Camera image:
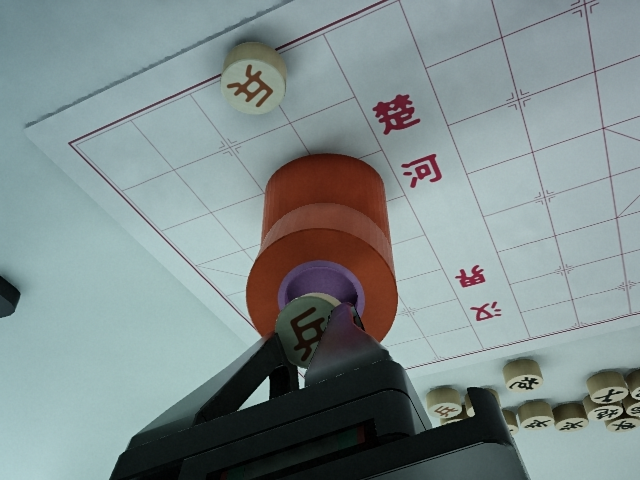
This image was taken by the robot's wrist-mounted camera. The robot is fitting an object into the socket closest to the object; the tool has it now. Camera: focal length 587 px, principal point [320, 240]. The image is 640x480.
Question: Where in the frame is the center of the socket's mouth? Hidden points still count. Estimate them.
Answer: [321, 300]

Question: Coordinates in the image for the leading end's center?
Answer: [317, 327]

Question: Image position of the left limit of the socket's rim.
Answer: [284, 295]

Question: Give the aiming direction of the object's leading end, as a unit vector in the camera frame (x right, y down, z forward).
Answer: [0.20, 0.00, 0.98]

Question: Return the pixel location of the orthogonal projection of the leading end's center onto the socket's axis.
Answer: [318, 318]

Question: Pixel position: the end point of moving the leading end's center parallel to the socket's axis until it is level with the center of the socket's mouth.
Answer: [320, 308]

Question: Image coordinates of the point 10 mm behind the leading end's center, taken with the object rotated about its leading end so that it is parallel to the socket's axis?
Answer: [315, 341]

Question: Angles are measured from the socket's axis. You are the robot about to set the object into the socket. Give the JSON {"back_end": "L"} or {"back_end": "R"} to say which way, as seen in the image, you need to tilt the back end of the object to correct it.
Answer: {"back_end": "R"}

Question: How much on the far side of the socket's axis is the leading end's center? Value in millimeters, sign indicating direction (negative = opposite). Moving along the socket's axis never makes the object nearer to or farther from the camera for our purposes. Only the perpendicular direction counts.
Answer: +3.3

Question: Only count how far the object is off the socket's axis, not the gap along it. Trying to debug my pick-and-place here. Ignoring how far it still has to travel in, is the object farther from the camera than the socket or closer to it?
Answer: Farther

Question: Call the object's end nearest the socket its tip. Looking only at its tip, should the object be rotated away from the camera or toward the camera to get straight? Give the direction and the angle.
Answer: Toward the camera, 19°

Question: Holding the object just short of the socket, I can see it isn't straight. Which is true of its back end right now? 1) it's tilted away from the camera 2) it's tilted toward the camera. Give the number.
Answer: 2
